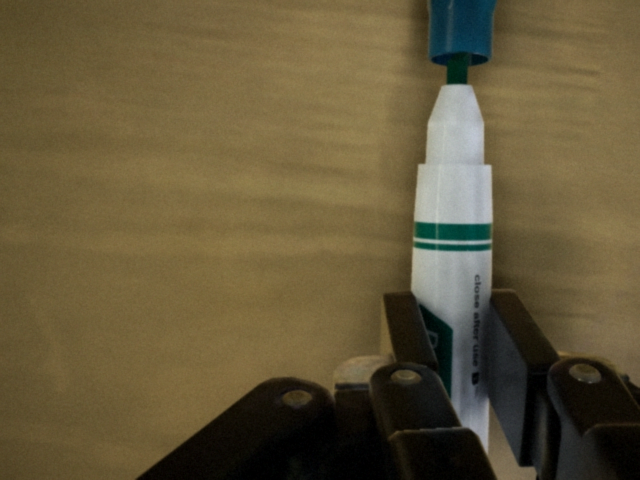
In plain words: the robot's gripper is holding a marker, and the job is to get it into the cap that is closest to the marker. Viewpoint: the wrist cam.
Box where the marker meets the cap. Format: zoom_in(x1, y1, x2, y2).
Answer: zoom_in(380, 0, 550, 170)
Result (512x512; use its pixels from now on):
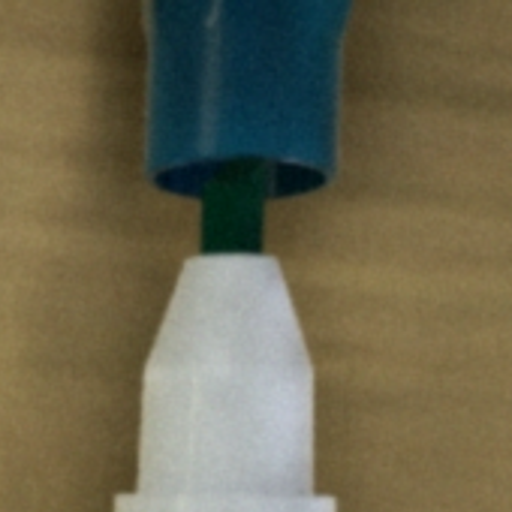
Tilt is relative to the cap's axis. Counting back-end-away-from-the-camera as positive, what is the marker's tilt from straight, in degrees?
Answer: 5 degrees
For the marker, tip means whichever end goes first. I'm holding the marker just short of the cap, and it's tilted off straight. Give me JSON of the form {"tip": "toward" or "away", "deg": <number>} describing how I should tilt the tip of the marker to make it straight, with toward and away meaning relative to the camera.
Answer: {"tip": "away", "deg": 5}
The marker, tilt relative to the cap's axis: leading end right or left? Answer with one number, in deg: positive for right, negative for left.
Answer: 0
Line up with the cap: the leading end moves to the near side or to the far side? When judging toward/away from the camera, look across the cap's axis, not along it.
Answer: far side
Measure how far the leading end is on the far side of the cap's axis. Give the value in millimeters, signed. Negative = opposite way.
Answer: -10
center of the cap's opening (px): (239, 180)
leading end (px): (239, 154)
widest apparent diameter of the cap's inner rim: 173 px
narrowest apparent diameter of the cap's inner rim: 41 px
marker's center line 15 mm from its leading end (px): (233, 364)
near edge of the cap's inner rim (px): (240, 158)
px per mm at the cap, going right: 13.3
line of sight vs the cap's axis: 76 deg
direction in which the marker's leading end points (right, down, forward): [0.01, -1.00, -0.08]
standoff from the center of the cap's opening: 1 mm
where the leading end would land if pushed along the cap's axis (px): (239, 147)
